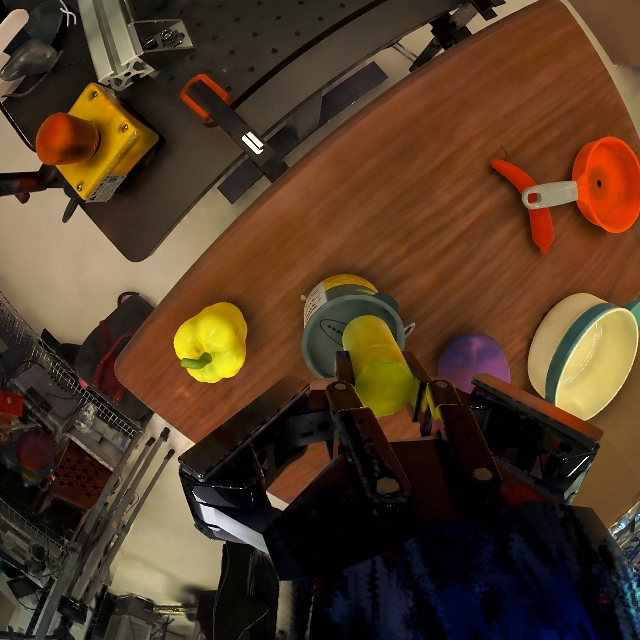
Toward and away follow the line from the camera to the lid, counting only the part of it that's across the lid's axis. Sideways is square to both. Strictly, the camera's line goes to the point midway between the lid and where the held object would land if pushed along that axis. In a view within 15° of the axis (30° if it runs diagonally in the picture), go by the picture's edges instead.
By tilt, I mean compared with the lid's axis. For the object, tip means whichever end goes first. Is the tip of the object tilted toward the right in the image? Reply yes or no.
yes
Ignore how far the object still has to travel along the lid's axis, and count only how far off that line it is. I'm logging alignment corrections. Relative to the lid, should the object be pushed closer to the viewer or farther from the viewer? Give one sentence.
It should be pushed farther from the viewer.
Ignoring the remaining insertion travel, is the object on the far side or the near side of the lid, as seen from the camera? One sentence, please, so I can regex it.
It is on the near side.
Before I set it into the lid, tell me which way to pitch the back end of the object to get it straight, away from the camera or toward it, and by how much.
Away from the camera by 2°
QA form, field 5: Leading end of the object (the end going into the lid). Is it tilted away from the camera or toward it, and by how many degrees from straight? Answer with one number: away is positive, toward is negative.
2°
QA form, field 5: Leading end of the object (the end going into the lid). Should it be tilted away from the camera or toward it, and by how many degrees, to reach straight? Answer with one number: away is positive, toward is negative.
-2°
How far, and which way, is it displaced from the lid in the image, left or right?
8.4 mm right
